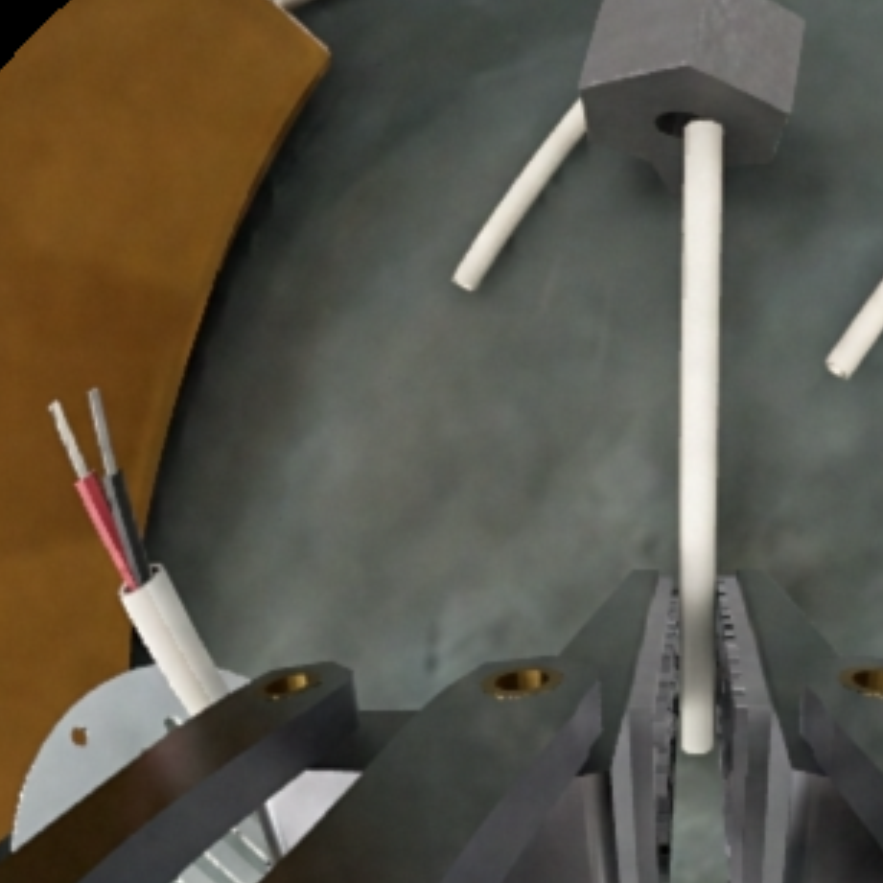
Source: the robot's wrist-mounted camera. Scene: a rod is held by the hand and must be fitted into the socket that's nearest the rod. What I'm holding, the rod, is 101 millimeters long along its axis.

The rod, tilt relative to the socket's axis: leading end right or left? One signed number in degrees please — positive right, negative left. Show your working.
Leading end at (704, 127)
50 mm back along its center line: (698, 440)
If it were straight, that would be at (653, 436)
The difference has a component of 47.5 px right
At about 7.03 px/mm, that's 47.5 / 7.03 = 6.8 mm
Its back end leans asin(6.8 / 50) = 8° that way, so its leading end points left
So: -8
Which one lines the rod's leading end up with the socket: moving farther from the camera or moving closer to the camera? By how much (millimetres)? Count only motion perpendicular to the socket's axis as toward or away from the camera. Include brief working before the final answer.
Leading end at (704, 127), socket at (681, 125)
Gap along the axis ≈ 2.0 mm
Pushed straight in, it lands at (705, 117)
Its miss has a component of 10.6 px closer to the camera
Scale that way ≈ 3.17 px/mm
Offset = 10.6 / 3.17 = 3.3 mm
So: farther, 3.3 mm
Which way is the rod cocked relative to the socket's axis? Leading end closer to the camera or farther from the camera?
closer
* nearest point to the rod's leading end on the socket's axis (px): (679, 134)
